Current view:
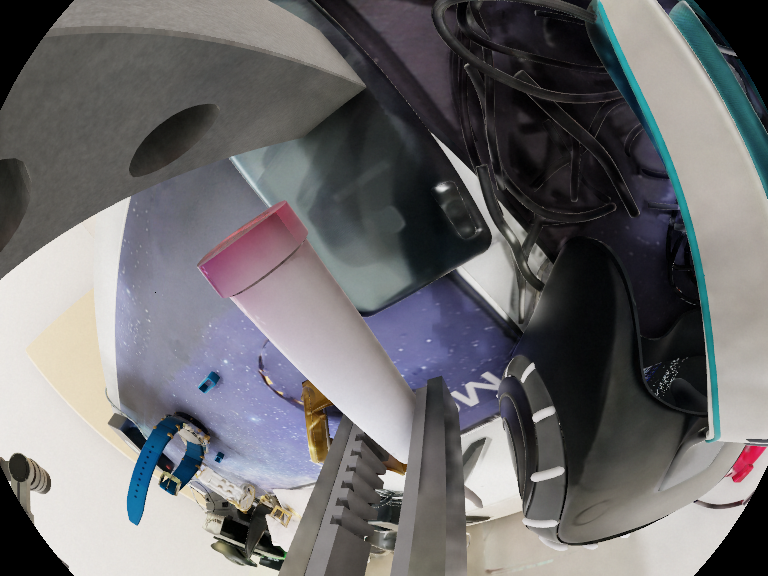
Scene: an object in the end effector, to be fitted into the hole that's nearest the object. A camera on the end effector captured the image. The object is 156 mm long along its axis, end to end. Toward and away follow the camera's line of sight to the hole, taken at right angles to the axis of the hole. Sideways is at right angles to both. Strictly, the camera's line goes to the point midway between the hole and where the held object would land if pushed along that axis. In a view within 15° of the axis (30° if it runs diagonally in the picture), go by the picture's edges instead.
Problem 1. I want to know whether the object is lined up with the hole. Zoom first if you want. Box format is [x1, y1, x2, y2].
[110, 60, 560, 510]
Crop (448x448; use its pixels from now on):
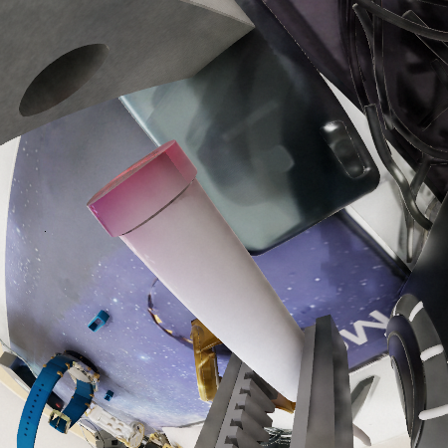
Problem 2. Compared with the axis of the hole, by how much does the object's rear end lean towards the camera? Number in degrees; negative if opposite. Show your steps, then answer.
If it were straight, the object would be seen about 85° from end-on
It's seen about 92° from end-on
Its rear end leans 92 - 85 = 7° away from the camera, so its leading end points towards the camera
So: -7
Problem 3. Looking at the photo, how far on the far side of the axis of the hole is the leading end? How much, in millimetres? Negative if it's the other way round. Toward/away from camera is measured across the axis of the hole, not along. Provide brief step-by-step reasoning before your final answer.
Leading end at [128, 168], hole at [64, 79]
Gap along the axis ≈ 20.0 mm
Pushed straight in, it lands at [59, 74]
Its miss has a component of 7.0 px towards the camera
Scale that way ≈ 2.56 px/mm
Offset = 7.0 / 2.56 = 2.7 mm
So: -2.7
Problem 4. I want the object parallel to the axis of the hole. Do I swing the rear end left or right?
right
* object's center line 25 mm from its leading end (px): [216, 283]
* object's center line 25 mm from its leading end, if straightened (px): [229, 282]
